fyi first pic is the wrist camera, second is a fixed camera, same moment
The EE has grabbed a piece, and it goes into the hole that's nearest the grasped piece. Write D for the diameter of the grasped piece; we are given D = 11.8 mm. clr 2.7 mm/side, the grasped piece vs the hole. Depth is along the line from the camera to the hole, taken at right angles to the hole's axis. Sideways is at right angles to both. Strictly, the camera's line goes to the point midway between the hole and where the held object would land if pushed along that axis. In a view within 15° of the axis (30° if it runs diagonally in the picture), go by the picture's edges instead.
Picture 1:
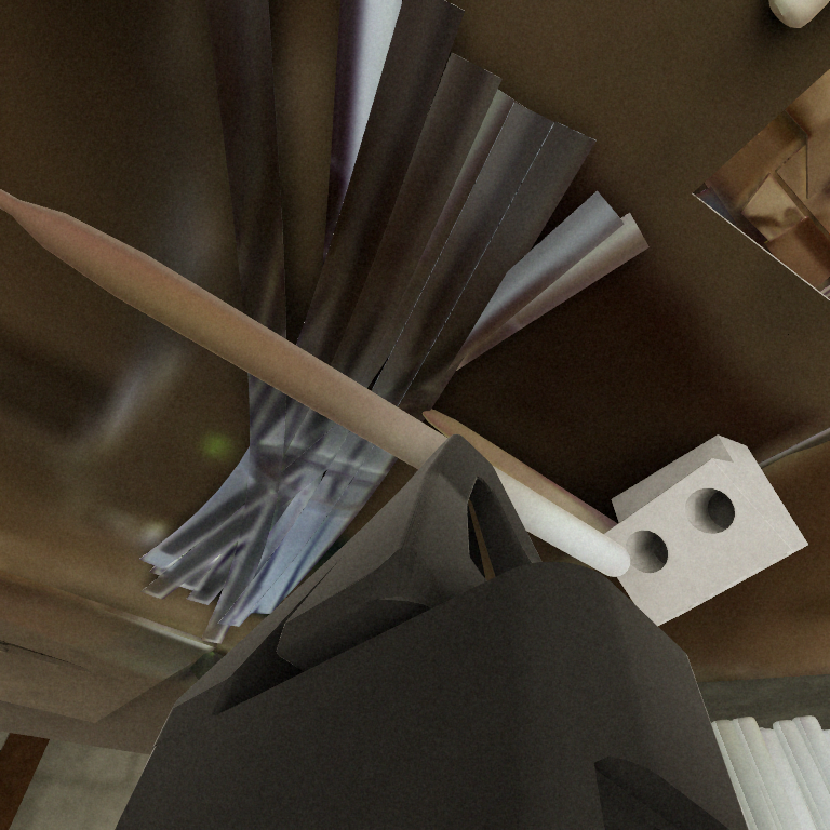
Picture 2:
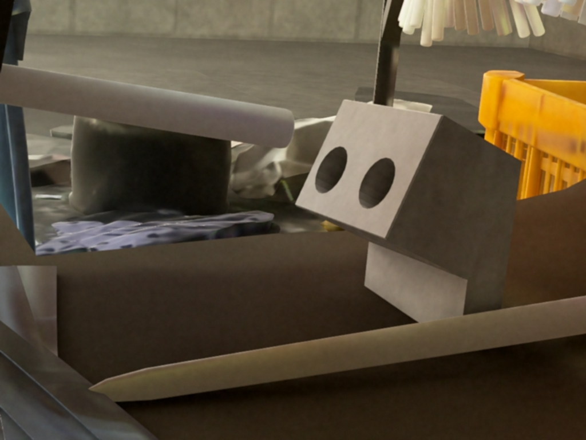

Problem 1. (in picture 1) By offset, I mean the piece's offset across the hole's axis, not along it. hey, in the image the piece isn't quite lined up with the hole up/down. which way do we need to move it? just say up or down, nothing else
up
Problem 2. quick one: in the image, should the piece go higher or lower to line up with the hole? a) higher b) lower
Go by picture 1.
a
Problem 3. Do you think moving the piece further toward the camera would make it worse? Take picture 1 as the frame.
Yes
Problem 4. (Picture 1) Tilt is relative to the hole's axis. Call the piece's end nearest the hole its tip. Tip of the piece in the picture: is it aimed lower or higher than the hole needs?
lower
